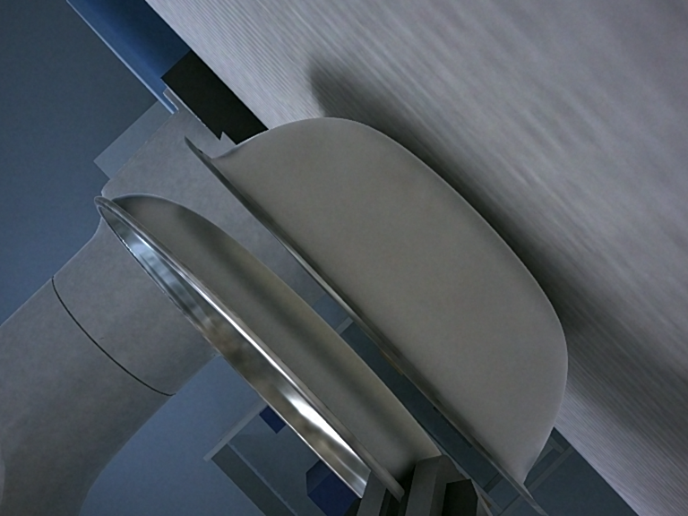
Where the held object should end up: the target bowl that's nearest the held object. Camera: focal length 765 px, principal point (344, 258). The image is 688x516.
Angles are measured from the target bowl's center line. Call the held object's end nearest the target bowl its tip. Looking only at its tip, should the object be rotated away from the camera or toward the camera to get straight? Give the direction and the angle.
Toward the camera, 11°
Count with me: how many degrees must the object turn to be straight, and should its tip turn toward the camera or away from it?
11 degrees, toward the camera.
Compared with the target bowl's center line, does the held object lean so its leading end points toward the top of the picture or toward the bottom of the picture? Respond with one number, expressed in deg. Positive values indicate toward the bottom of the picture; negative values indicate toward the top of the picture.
-1
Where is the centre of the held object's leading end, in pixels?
(317, 357)
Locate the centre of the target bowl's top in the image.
(356, 322)
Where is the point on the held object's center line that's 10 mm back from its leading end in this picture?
(291, 383)
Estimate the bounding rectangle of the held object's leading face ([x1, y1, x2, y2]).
[175, 199, 476, 509]
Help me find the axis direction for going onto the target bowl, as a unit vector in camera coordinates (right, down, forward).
[0.72, -0.69, 0.04]
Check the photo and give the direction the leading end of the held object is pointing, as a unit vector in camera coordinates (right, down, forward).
[0.70, -0.67, 0.24]
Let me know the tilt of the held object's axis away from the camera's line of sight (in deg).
83
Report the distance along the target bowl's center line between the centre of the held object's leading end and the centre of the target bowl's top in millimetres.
14 mm
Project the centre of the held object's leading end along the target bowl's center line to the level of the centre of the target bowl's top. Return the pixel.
(355, 320)
